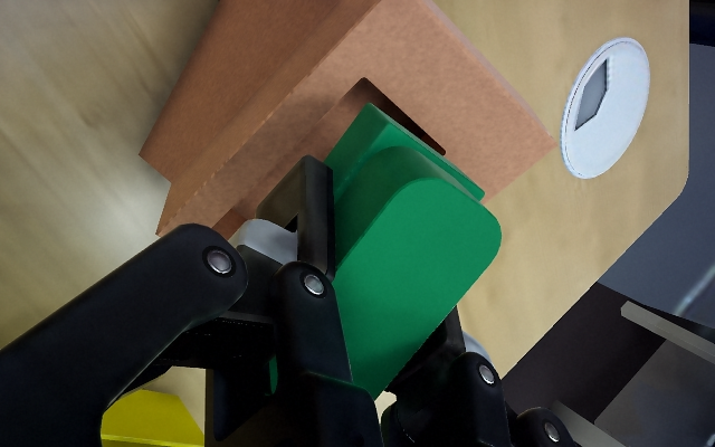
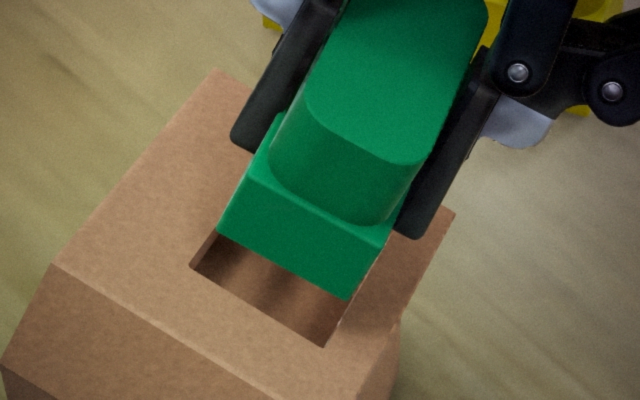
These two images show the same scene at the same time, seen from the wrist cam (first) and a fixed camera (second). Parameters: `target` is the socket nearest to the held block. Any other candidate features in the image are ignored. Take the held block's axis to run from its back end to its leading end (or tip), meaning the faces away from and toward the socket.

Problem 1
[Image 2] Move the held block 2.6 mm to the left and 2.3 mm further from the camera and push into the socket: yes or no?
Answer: No. That move goes the wrong way. Tilt the held block's back end 13 degrees further from the camera, pivoting on its leading end. Roll it 5 degrees clockwise, as seen from its back end. Move the held block 2.6 mm to the right and 2.3 mm further from the camera. Then slide it straight in.
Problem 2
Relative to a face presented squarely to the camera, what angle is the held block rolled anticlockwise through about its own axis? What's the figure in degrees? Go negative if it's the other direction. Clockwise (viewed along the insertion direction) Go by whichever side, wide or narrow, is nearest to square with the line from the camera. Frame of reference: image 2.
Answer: 4
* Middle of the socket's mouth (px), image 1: (325, 192)
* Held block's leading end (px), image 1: (341, 231)
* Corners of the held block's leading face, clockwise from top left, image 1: (367, 100), (458, 167), (318, 342), (224, 295)
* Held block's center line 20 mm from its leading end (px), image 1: (358, 267)
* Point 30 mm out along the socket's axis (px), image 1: (329, 257)
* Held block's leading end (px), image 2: (327, 169)
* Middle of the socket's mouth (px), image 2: (301, 236)
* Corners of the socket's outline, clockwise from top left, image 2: (281, 135), (405, 210), (324, 349), (186, 266)
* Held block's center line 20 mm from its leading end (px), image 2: (363, 111)
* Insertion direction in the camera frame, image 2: [-0.43, 0.73, 0.52]
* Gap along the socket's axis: 19.4 mm
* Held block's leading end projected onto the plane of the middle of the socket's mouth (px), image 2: (288, 235)
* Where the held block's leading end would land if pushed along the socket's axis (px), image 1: (337, 191)
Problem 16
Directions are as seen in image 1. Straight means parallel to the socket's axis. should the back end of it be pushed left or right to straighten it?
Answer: left
